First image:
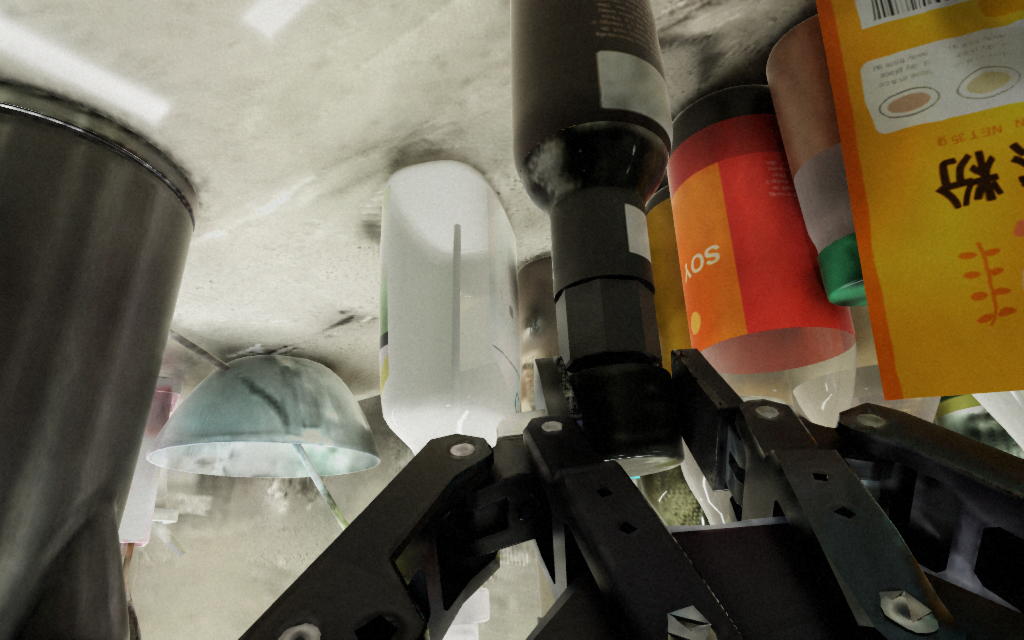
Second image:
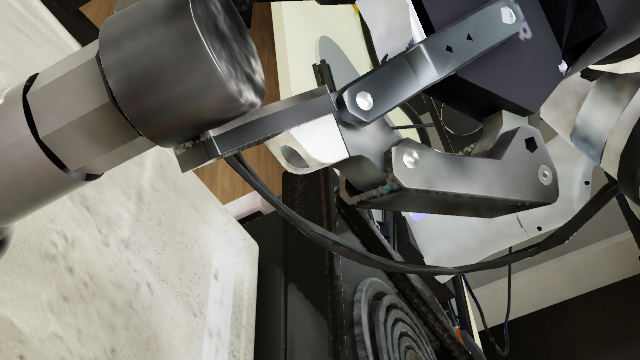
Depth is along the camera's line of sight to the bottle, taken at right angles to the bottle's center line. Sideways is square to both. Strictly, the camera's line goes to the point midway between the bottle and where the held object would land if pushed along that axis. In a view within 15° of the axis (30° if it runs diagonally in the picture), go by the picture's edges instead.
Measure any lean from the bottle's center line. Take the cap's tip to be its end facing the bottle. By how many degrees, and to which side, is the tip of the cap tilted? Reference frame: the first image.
3° to the left
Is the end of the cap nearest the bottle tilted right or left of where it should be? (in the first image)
left
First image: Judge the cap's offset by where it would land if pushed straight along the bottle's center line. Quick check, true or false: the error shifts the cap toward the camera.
False
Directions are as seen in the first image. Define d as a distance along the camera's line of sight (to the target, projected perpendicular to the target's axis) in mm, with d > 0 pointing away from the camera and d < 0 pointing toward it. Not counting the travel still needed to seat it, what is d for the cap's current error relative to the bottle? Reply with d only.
3.7
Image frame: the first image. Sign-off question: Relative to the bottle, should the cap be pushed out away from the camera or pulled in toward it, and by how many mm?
In toward the camera, 3.7 mm
